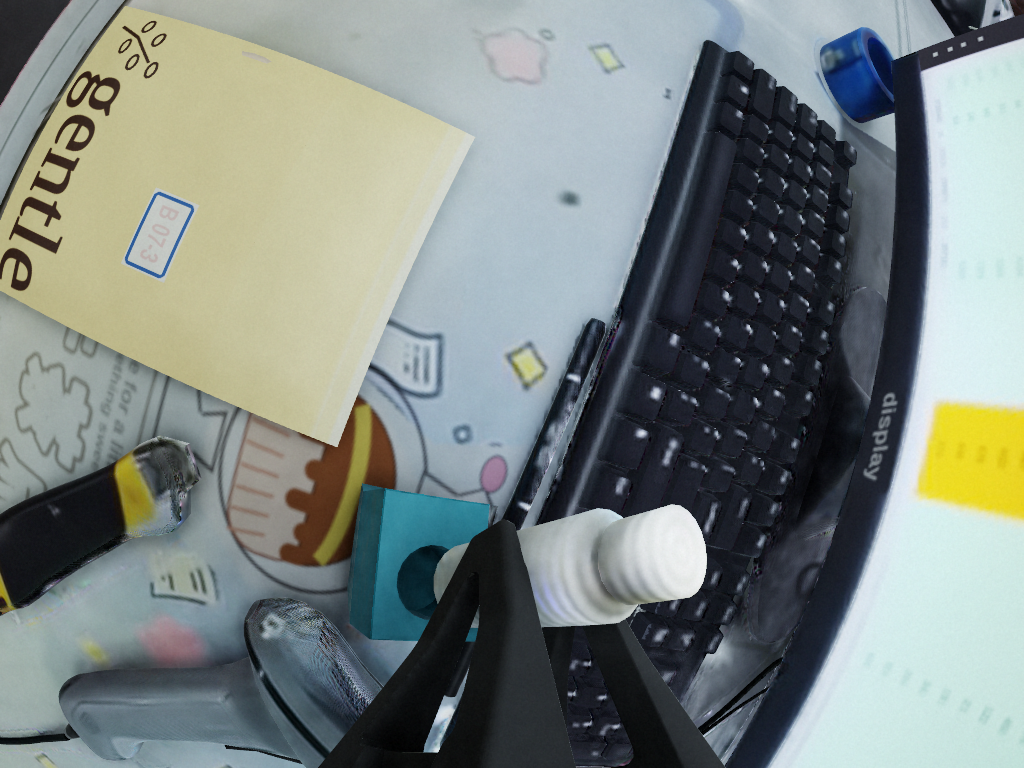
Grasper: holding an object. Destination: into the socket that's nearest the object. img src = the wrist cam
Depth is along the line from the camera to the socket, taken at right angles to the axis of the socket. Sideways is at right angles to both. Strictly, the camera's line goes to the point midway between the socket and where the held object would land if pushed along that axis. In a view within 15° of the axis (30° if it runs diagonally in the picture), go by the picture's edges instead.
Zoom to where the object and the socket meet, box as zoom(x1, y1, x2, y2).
zoom(330, 368, 730, 768)
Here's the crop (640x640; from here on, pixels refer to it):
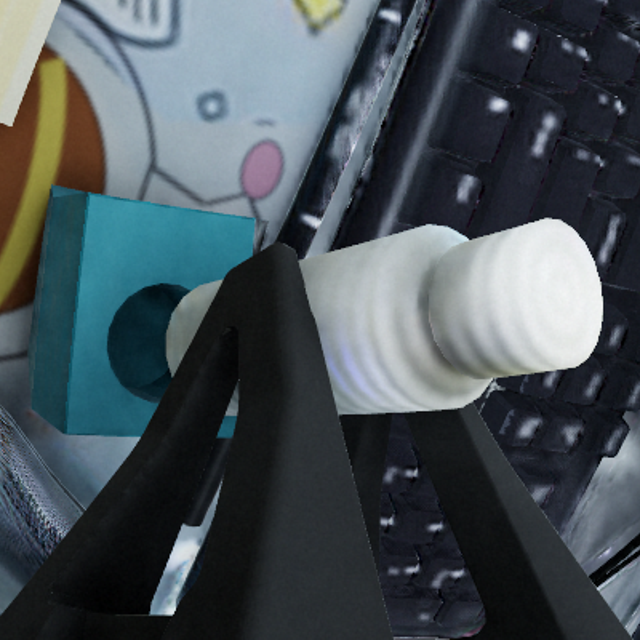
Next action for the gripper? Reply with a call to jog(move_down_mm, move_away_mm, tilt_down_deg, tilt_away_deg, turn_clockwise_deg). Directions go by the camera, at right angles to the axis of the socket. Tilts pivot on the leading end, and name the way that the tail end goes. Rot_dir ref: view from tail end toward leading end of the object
jog(2.0, -0.2, 11, -2, 0)
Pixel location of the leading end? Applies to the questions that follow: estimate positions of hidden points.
(221, 348)
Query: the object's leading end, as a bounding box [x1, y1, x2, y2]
[163, 284, 274, 412]
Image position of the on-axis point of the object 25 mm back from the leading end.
(299, 339)
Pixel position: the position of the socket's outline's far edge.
(218, 357)
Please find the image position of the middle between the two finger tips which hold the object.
(326, 286)
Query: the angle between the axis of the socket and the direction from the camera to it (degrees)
24°
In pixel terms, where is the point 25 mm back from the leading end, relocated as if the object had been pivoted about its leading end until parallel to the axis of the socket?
(289, 364)
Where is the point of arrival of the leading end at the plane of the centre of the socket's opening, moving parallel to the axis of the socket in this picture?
(168, 335)
